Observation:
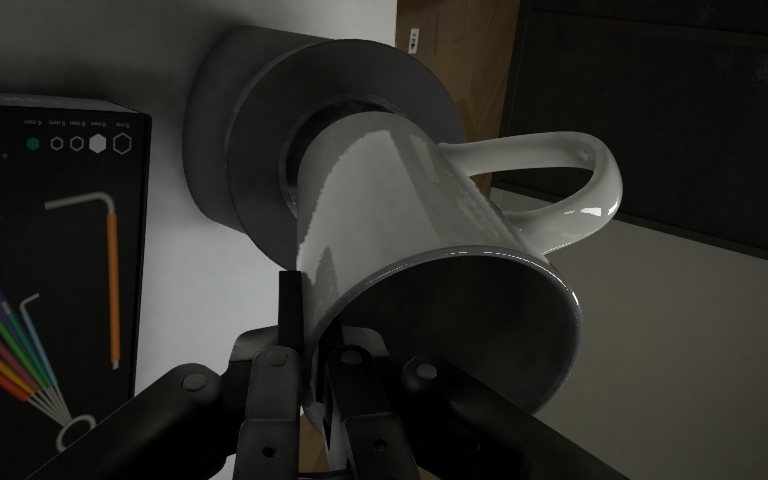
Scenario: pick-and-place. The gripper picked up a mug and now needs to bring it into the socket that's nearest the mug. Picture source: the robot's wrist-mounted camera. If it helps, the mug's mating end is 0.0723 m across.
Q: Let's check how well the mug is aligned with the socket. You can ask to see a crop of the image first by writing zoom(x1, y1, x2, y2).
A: zoom(210, 30, 610, 430)
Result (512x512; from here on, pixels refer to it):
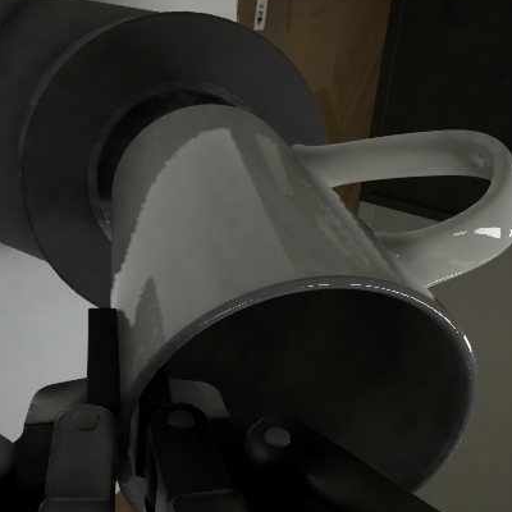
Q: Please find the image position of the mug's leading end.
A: [205, 193]
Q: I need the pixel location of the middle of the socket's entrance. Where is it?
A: [185, 179]
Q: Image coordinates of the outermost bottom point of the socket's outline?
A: [186, 263]
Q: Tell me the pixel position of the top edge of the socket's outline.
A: [183, 89]
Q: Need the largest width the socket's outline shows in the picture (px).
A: 176
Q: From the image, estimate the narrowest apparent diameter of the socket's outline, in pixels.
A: 168
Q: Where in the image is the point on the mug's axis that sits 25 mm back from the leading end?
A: [217, 224]
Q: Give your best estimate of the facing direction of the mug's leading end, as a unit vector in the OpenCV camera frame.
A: [-0.19, -0.52, 0.83]
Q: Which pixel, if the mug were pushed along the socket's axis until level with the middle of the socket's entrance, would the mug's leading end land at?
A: [186, 179]
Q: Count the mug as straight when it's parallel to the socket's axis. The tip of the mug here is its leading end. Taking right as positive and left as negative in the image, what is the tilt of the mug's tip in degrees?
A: 5.6°
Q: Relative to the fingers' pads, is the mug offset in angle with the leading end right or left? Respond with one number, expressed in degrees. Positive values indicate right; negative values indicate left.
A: -1.2
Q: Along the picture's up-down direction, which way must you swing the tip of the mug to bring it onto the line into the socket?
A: Downward
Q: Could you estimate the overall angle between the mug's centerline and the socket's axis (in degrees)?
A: 14.1
